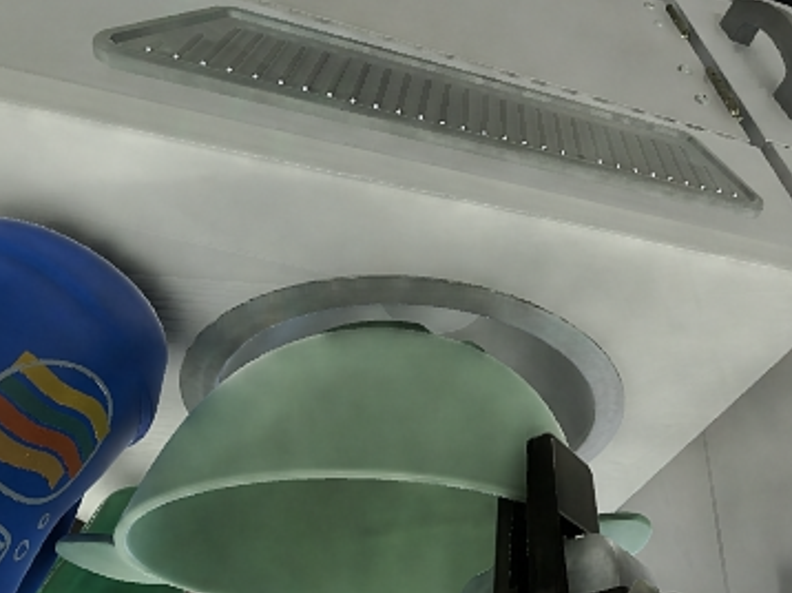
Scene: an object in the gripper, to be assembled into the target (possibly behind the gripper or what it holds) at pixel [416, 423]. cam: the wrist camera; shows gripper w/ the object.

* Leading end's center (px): (401, 384)
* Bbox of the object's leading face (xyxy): [289, 318, 505, 433]
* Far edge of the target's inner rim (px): (404, 494)
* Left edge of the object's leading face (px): (288, 373)
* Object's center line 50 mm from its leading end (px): (376, 537)
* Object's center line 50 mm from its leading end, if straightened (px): (377, 536)
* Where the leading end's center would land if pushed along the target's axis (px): (402, 378)
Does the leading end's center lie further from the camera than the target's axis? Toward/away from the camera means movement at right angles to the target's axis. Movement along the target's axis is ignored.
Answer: No
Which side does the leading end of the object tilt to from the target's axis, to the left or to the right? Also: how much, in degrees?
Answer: Right, 0.3°
